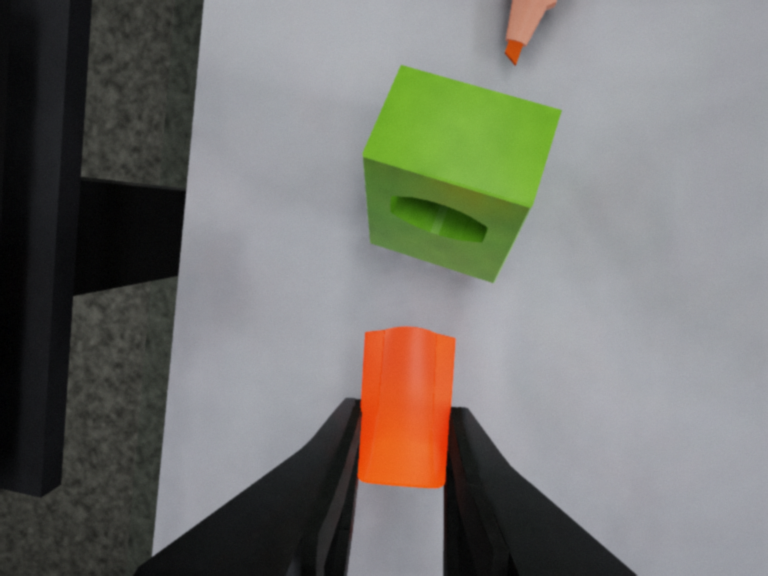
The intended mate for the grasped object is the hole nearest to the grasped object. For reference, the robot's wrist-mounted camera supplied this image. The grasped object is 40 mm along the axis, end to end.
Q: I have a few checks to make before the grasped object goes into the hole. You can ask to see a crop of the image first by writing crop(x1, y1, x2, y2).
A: crop(120, 106, 590, 576)
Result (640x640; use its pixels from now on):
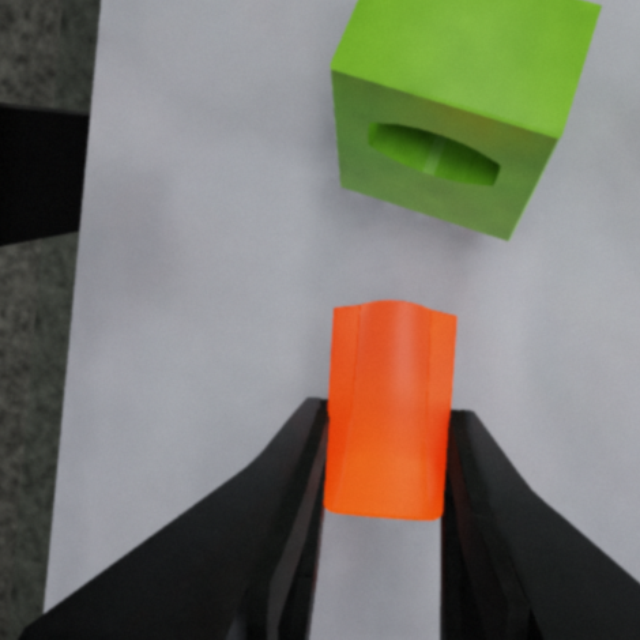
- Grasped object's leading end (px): x=396, y=300
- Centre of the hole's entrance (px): x=432, y=154
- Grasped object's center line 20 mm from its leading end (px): x=389, y=403
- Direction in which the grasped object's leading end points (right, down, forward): [0.07, -1.00, 0.07]
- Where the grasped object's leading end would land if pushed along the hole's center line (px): x=435, y=189
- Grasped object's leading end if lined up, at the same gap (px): x=388, y=274

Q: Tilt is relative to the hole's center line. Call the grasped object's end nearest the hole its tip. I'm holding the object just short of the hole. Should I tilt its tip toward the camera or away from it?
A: Away from the camera.

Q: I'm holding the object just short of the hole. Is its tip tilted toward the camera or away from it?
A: Toward the camera.

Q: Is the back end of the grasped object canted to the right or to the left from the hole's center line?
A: Right

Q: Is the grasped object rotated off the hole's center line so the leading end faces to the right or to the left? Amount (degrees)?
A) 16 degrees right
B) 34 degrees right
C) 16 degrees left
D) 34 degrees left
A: C

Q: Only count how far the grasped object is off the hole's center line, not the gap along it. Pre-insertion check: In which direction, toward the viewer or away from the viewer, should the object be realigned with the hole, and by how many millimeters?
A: Toward the viewer, 14 mm
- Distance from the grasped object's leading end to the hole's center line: 14 mm
